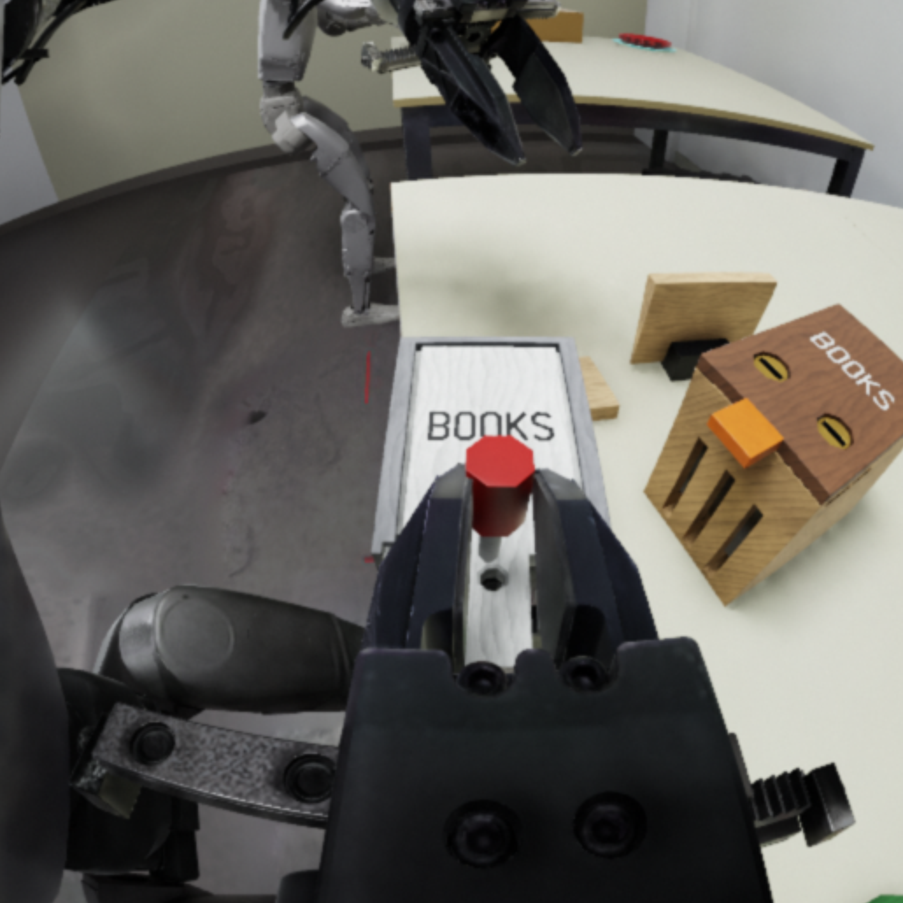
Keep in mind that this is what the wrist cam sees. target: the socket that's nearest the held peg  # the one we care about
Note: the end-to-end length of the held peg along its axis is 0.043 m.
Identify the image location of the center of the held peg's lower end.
[487, 558]
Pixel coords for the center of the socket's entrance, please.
[492, 578]
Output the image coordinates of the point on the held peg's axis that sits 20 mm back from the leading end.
[493, 519]
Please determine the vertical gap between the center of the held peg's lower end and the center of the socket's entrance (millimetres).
7 mm
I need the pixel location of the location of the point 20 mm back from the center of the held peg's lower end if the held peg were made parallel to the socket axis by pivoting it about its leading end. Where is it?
[490, 523]
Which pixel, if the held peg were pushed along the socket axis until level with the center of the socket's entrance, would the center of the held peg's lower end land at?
[487, 570]
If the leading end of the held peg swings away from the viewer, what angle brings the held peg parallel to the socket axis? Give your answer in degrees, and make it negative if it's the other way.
4.1
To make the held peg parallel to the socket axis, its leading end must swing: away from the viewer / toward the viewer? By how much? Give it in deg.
Away, 4.1 degrees
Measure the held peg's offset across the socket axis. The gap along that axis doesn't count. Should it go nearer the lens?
Yes
